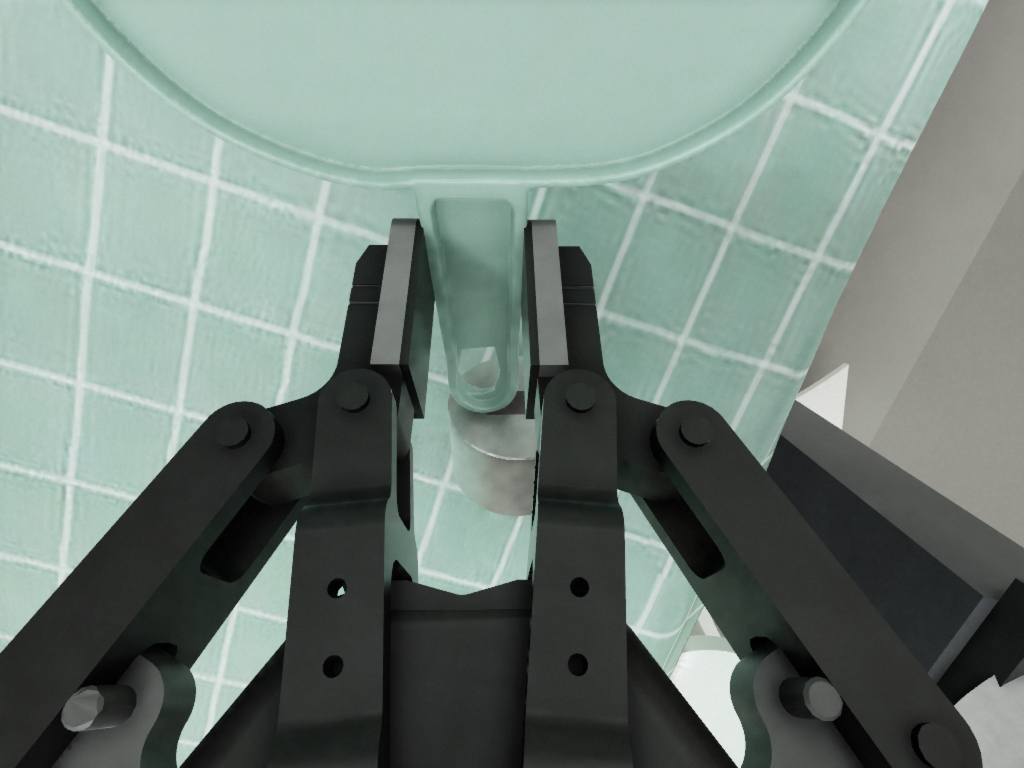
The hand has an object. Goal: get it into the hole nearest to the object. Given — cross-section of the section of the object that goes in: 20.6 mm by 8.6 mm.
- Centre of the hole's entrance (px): (517, 402)
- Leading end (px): (484, 403)
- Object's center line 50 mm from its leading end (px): (477, 286)
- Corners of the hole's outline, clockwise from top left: (483, 391), (550, 390), (553, 413), (483, 414)
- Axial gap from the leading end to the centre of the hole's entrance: 0.5 mm
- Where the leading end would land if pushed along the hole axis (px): (484, 404)

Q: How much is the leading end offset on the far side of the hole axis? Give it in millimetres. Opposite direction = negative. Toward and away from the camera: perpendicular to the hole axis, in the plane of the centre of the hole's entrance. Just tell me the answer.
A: -1.0

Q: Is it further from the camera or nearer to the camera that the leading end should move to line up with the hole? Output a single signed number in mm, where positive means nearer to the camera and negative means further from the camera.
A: -1.0

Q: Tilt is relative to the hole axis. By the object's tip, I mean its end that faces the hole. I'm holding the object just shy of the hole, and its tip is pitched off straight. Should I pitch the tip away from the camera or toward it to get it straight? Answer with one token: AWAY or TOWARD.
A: TOWARD

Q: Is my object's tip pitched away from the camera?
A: Yes.

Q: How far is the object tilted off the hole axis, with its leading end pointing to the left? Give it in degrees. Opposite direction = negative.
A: -1

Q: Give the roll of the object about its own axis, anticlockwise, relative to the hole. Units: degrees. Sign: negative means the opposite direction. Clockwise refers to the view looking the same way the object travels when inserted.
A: -1

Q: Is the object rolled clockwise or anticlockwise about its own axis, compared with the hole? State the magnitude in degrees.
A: Clockwise, 1°
